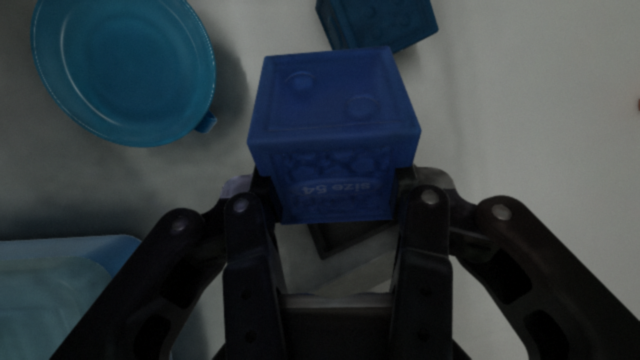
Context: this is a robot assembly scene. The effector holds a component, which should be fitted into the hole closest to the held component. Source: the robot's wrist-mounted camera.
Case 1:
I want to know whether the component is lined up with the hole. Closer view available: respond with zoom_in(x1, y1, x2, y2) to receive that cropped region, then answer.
zoom_in(200, 50, 470, 320)
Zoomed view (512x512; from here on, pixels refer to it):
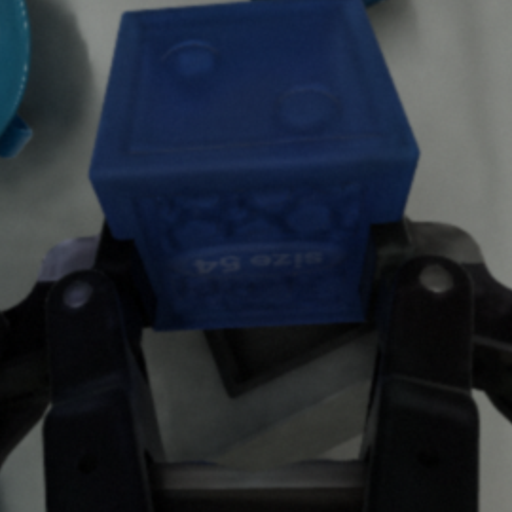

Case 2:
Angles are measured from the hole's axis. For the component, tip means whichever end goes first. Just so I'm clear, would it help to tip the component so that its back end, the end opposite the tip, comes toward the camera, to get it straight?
No

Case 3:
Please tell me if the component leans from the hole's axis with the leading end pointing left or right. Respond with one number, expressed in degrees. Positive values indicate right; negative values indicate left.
-13

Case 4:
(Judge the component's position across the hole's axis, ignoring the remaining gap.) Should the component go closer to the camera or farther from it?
Farther

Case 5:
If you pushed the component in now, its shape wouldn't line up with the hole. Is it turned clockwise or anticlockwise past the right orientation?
It's turned clockwise past it.

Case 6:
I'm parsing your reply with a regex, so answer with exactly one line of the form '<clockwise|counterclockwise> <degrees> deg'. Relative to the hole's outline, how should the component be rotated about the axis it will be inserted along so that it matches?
counterclockwise 19 deg

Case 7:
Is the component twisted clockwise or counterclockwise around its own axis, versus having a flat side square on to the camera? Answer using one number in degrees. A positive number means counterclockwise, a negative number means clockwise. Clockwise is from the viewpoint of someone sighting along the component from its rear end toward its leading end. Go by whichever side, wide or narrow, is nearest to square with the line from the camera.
1

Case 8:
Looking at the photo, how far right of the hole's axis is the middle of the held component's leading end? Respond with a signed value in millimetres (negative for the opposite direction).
-5

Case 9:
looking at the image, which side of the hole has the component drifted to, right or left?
left

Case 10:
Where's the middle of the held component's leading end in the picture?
[255, 242]

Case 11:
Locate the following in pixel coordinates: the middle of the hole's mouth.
[286, 268]

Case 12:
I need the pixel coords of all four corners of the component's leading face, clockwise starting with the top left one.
[163, 179], [338, 166], [375, 323], [151, 336]

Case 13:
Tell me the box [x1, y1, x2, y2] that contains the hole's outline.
[180, 174, 421, 388]

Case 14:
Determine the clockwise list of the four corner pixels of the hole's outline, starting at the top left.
[180, 248], [325, 174], [421, 294], [236, 388]

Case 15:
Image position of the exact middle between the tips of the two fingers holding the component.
[250, 159]

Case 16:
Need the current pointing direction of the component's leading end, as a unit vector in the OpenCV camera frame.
[0.08, 0.62, 0.78]

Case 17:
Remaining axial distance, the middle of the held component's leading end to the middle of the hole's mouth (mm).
18 mm

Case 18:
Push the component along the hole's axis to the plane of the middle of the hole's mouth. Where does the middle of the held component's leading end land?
[272, 278]

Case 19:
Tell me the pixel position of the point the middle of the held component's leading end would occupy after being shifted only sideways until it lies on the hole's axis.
[271, 231]
